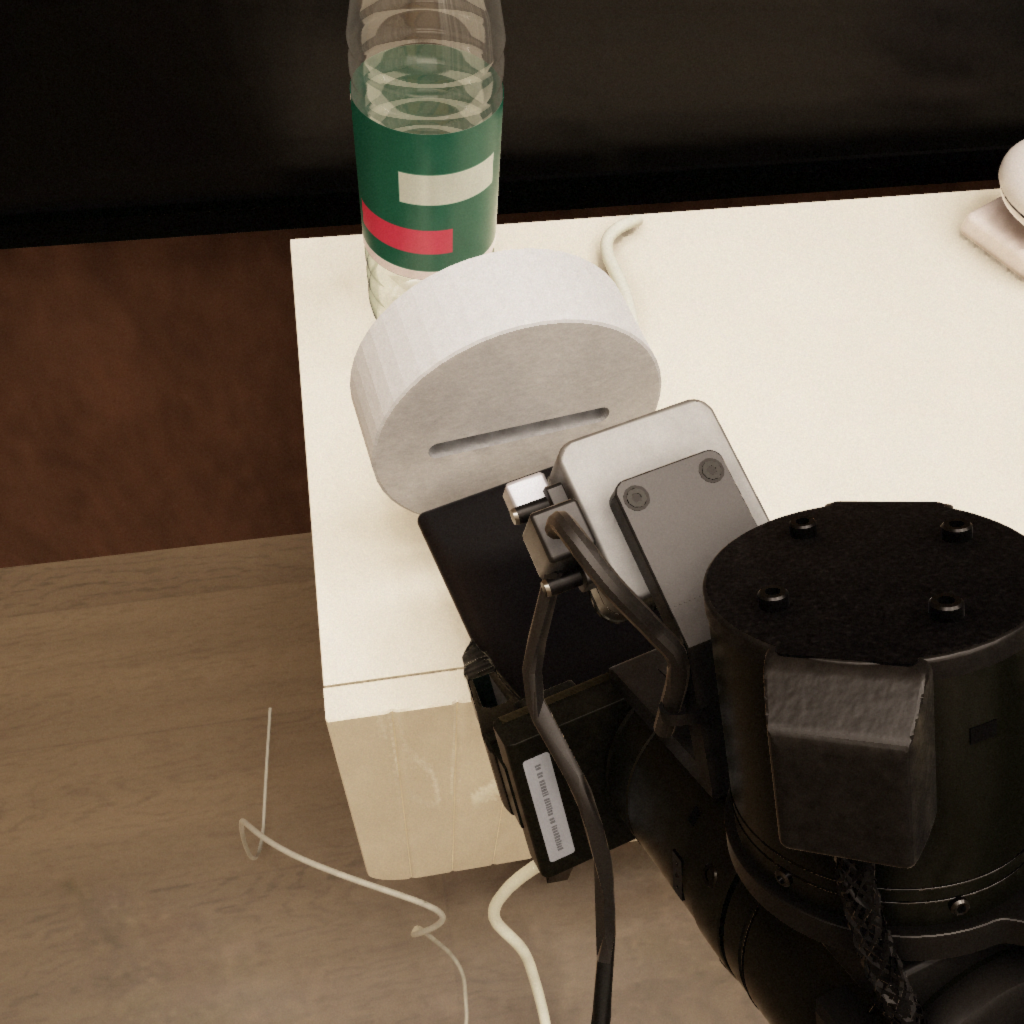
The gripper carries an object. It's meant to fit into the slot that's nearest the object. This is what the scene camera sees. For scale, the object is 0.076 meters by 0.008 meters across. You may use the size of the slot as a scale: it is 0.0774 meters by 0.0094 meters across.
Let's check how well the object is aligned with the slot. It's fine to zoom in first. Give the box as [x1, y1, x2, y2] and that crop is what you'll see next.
[190, 300, 670, 780]
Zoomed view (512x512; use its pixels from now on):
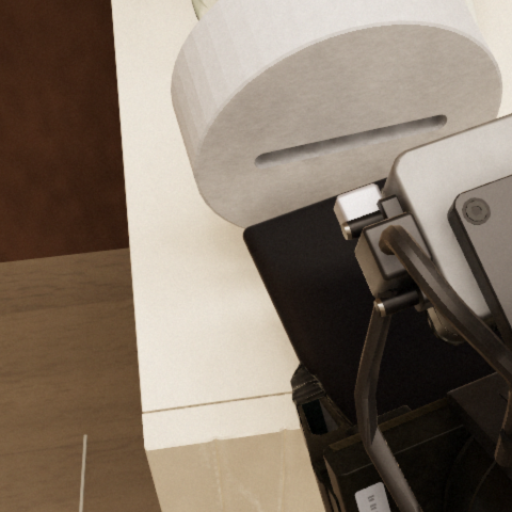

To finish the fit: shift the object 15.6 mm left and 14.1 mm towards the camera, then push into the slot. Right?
Not yet. That move goes the wrong way. Swing the object's rear end 5.8° left, pivoting on its leading end. Turn it 3.0° clockwise, as seen from its rear end. Shift the object 15.6 mm right and 14.1 mm towards the camera. Then slide it straight in.

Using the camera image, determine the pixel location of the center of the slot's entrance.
(352,141)

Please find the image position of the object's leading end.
(331,198)

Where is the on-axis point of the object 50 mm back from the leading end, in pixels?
(386,301)

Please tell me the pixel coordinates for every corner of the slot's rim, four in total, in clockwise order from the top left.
(254,155), (448,112), (445,128), (254,170)

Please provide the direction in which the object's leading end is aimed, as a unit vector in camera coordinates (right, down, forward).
[-0.40, -0.76, 0.51]

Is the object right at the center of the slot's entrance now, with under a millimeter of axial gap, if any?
No

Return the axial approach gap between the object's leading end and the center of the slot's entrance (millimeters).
11.6 mm

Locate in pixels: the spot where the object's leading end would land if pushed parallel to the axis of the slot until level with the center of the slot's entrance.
(322,175)
